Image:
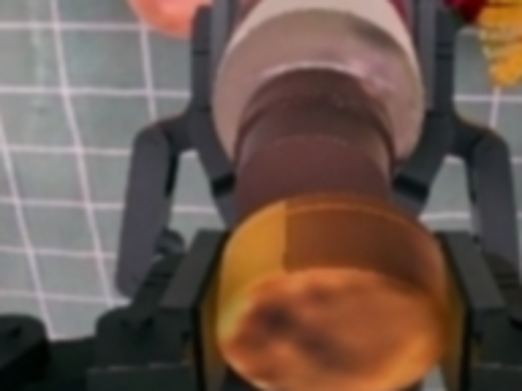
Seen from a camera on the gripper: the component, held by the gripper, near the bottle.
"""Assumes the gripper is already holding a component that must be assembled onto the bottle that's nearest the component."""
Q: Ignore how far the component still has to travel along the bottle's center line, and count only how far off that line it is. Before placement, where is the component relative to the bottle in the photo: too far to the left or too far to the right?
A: It's too far to the right.
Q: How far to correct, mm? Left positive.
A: 4.6 mm
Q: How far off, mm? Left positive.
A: -4.6 mm
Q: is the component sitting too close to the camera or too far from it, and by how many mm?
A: too close to the camera, 8.3 mm
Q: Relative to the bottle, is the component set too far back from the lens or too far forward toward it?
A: Too far forward toward the lens, 8.3 mm.
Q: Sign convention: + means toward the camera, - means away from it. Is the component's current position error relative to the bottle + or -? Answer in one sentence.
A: The error is +.
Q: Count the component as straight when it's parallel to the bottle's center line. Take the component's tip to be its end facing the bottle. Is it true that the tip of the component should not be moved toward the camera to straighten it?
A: Yes
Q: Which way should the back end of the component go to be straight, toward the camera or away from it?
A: Toward the camera, by 7°.
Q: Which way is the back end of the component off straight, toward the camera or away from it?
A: Away from the camera, by 7°.
